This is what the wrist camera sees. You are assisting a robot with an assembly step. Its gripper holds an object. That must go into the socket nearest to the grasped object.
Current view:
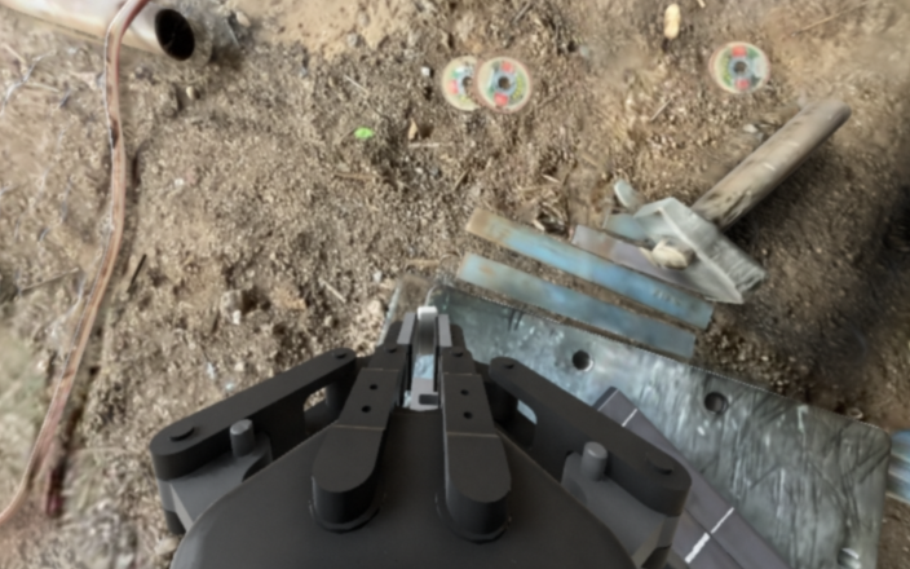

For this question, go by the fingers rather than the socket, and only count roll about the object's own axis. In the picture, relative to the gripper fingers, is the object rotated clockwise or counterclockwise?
It's rotated counterclockwise.
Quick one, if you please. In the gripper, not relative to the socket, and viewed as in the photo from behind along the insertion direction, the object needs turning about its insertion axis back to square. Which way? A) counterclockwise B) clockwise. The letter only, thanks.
B
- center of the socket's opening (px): (429, 399)
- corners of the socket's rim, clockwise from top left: (419, 394), (438, 395), (439, 405), (419, 404)
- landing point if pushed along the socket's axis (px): (424, 388)
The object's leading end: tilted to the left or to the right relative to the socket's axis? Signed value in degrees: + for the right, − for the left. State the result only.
0
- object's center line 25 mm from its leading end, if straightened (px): (428, 313)
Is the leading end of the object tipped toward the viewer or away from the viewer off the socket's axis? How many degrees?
0 degrees
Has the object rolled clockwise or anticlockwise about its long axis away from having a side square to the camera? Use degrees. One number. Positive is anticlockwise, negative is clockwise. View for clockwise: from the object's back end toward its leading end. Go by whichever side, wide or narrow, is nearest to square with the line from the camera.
12
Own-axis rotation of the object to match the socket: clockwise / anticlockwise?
clockwise
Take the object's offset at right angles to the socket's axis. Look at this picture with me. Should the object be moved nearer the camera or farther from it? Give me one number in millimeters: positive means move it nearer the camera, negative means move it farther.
+8 mm
